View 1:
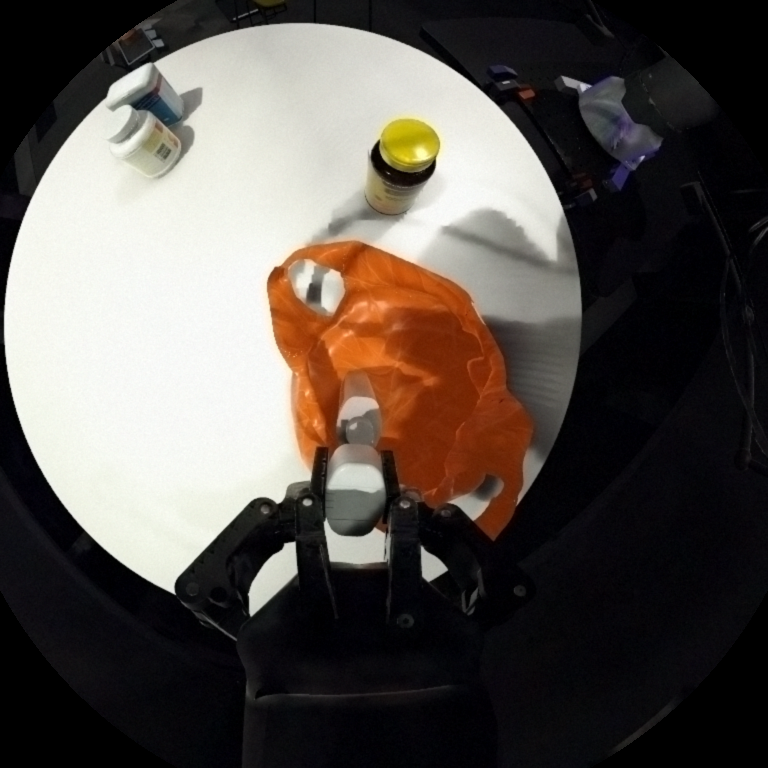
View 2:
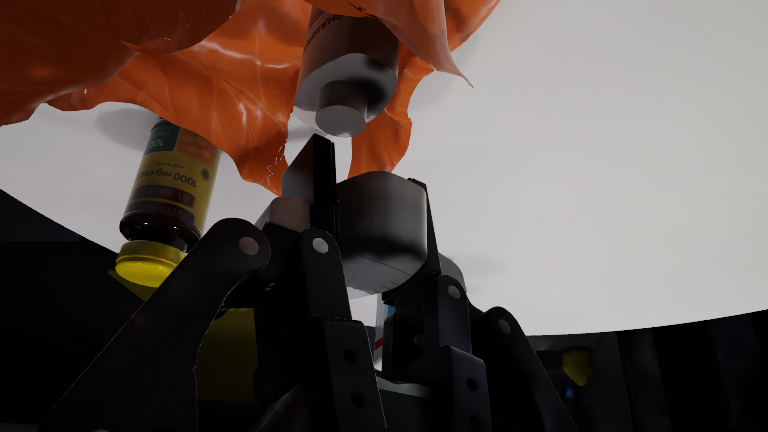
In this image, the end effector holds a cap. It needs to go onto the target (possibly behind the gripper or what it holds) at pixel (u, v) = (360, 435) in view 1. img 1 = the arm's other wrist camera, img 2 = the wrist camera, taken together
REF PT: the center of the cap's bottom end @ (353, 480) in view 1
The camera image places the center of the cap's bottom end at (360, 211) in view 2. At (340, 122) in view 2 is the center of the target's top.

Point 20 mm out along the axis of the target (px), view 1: (361, 448)
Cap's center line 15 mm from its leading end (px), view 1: (354, 497)
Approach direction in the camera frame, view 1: [-0.12, -0.23, 0.97]
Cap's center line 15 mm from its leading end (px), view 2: (358, 254)
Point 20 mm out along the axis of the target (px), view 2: (335, 168)
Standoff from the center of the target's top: 39.5 mm
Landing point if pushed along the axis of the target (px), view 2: (368, 112)
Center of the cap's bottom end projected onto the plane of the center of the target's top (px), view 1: (351, 449)
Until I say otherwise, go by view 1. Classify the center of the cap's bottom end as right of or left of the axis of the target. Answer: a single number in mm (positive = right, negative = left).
-6.1
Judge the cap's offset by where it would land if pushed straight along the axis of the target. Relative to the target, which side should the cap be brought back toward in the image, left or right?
Right
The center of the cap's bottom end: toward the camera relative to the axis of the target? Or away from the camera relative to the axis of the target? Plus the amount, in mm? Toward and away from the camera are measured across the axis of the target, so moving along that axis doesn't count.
9.9 mm away
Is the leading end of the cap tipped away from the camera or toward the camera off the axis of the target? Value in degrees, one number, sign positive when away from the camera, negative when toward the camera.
-2
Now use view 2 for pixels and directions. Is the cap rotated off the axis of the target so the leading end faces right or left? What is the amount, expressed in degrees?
1° left
